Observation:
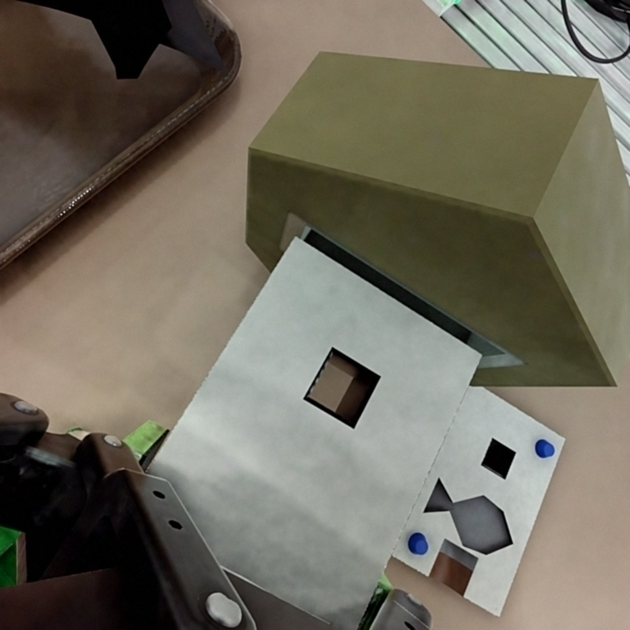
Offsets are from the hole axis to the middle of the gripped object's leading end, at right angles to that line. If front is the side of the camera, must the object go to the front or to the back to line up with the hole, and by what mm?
To the back, 4 mm.
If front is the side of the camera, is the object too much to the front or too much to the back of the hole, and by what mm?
Too much to the front, 4 mm.
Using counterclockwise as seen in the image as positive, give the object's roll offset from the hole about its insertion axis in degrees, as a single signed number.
-2
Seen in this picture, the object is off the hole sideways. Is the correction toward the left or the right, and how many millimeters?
Toward the right, 3 mm
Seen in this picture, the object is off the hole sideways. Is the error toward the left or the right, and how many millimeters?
Toward the left, 3 mm
